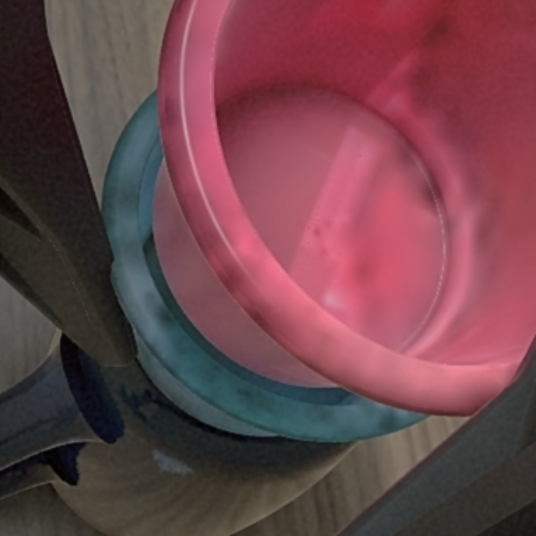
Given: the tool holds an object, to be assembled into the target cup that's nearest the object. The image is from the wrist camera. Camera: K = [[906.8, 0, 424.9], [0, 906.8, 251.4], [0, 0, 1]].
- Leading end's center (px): [311, 229]
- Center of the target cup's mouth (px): [328, 224]
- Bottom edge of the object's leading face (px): [296, 387]
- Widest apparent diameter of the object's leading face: 319 px
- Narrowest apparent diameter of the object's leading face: 282 px
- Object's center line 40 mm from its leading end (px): [427, 144]
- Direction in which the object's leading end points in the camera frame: [-0.48, 0.26, 0.84]
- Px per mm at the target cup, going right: 5.5
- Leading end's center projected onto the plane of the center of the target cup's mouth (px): [300, 244]

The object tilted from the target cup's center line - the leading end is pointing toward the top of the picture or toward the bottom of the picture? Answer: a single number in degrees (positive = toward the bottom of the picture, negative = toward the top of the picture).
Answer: -6

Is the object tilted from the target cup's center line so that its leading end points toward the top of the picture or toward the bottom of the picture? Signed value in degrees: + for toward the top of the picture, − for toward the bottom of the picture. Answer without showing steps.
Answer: 6

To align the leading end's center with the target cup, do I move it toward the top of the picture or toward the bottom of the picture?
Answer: Up

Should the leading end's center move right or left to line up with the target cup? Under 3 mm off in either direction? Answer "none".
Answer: Right

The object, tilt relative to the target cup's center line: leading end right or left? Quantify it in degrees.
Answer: Left, 4°

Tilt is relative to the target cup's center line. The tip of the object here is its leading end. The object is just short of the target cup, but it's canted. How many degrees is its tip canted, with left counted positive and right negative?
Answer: +4°
